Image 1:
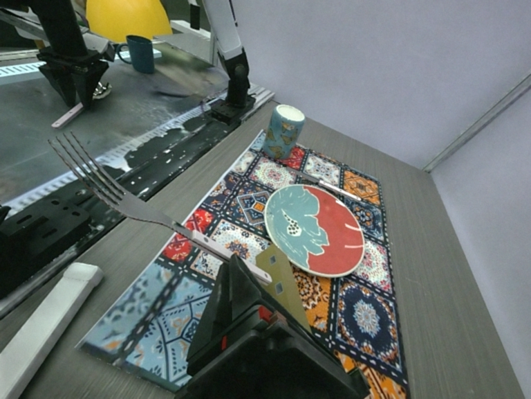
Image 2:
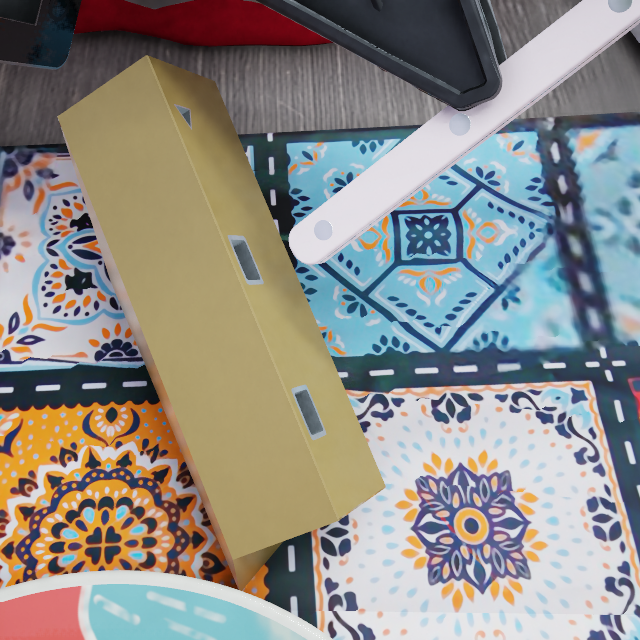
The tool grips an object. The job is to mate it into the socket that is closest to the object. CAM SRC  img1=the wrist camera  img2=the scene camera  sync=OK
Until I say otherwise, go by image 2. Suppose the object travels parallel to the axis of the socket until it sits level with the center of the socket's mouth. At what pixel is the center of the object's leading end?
[257, 274]
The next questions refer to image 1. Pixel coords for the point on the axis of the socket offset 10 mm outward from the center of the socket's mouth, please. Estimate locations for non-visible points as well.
[274, 284]
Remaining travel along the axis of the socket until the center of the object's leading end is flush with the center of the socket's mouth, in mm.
14 mm
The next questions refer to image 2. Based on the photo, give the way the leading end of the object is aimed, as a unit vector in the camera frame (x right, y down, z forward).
[-0.75, 0.54, 0.37]
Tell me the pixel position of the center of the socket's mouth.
[245, 259]
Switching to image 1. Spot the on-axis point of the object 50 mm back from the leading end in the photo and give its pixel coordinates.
[241, 264]
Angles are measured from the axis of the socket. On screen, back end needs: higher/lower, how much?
Higher, 5°
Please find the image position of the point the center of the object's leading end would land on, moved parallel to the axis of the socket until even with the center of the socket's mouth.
[276, 286]
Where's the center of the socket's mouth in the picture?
[279, 288]
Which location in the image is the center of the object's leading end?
[269, 280]
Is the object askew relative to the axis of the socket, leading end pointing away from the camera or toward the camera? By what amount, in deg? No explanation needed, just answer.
Away, 8 degrees
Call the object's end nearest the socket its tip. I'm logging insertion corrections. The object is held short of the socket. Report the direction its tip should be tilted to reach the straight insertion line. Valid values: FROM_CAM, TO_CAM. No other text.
TO_CAM
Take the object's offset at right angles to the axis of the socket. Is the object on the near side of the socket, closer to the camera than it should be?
No
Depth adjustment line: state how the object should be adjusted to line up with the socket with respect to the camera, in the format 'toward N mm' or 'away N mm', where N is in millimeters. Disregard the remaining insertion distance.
toward 6 mm
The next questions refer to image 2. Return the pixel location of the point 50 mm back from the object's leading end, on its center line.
[442, 142]
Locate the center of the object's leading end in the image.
[298, 253]
